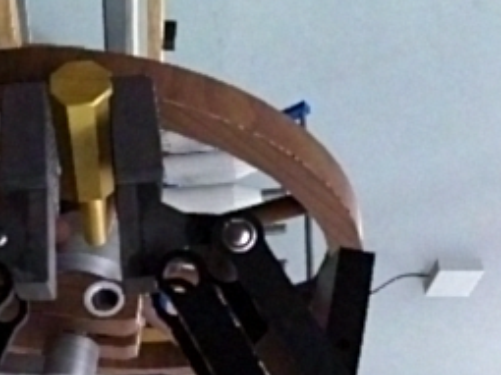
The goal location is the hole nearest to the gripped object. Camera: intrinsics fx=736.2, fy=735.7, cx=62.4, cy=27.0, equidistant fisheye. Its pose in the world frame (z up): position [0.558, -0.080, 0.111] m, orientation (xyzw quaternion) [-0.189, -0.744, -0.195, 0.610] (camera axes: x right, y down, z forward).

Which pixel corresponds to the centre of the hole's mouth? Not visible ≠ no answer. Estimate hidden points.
(104, 298)

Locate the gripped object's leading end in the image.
(95, 237)

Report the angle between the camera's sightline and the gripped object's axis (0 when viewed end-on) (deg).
33

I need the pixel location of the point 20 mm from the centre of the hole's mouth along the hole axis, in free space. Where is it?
(98, 253)

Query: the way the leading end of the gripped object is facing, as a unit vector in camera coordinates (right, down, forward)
[0.09, 0.75, 0.65]

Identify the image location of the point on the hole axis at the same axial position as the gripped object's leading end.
(98, 247)

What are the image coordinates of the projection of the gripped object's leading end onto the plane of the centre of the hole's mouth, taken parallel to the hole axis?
(102, 290)

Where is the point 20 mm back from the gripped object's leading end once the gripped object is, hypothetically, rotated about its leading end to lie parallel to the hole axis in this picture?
(88, 179)

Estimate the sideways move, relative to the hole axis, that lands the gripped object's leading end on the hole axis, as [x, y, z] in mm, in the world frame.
[2.2, 0.3, 0.8]

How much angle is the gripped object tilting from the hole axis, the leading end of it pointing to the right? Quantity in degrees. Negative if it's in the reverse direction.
-1

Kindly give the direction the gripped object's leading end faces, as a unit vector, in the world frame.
[-0.17, 0.99, 0.01]

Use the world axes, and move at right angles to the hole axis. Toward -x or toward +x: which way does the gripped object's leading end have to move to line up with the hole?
+x

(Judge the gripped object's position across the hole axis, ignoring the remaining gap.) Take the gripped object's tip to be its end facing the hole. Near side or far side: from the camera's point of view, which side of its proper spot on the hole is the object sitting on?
Far side
